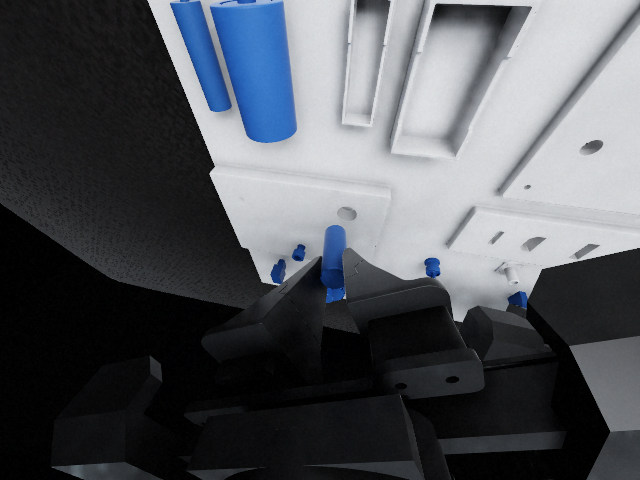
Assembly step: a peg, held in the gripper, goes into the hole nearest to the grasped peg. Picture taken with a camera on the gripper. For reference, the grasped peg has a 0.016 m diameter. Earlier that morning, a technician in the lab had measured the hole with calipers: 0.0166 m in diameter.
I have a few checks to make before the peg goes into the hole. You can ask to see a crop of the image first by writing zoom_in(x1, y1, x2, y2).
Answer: zoom_in(260, 150, 440, 330)
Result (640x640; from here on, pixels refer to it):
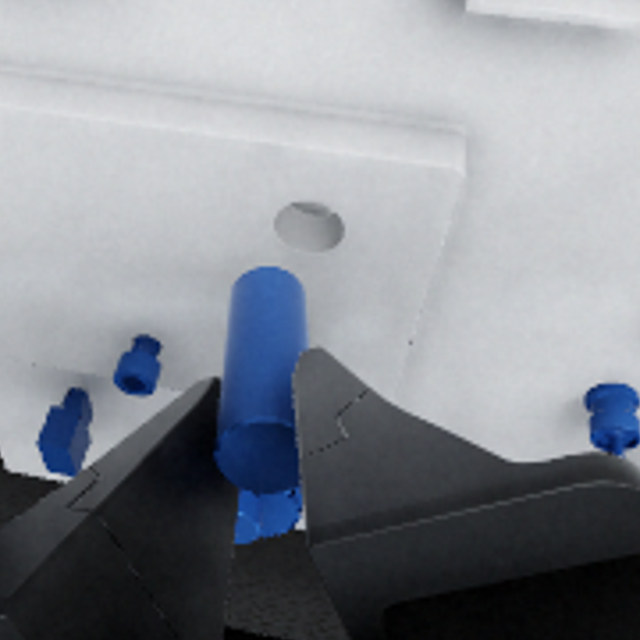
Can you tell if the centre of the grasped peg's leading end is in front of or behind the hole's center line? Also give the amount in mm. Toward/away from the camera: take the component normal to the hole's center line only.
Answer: In front, 8.6 mm
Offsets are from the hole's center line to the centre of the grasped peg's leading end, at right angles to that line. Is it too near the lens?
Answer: Yes
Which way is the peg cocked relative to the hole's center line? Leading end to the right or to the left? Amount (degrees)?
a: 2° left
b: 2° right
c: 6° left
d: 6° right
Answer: c
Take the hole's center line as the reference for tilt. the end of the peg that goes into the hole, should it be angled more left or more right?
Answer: right
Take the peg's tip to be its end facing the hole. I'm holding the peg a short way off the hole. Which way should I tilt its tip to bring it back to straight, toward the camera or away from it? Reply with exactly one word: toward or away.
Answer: toward
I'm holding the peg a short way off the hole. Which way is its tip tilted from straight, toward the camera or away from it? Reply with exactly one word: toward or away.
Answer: away
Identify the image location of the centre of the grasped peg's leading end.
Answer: (267, 299)
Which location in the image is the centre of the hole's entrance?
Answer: (308, 228)
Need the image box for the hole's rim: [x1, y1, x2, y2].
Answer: [273, 202, 344, 253]
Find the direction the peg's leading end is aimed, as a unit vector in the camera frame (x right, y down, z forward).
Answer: [0.06, -0.53, 0.85]
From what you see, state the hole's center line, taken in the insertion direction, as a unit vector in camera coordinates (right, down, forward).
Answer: [0.21, -0.76, 0.61]
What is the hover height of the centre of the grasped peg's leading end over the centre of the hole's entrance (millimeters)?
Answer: 31.2 mm
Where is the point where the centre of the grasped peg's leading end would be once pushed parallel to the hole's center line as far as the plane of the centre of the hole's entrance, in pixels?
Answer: (290, 197)
